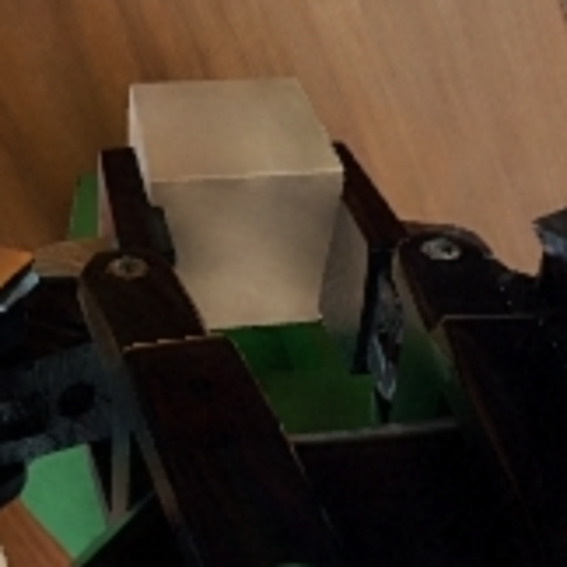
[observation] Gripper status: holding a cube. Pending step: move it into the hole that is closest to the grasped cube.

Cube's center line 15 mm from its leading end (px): x=224, y=197
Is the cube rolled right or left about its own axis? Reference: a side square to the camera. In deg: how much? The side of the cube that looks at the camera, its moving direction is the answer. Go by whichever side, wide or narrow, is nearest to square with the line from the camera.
13° right
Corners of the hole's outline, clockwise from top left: x=116, y=279, x=282, y=274, x=325, y=369, x=131, y=378
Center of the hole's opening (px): x=214, y=322
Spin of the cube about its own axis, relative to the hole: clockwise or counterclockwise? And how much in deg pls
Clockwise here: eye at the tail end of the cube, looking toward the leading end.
1° counterclockwise
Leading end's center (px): x=218, y=271
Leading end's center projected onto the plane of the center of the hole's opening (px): x=212, y=346
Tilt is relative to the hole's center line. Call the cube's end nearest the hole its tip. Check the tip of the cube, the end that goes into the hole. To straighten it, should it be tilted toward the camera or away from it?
Toward the camera
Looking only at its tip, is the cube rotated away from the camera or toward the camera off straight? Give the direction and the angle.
Away from the camera, 10°
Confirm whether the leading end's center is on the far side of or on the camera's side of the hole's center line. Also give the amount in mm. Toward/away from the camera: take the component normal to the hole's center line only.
8 mm to the camera's side
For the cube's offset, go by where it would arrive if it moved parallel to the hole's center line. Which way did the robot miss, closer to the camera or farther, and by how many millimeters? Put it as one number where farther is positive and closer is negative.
-8 mm
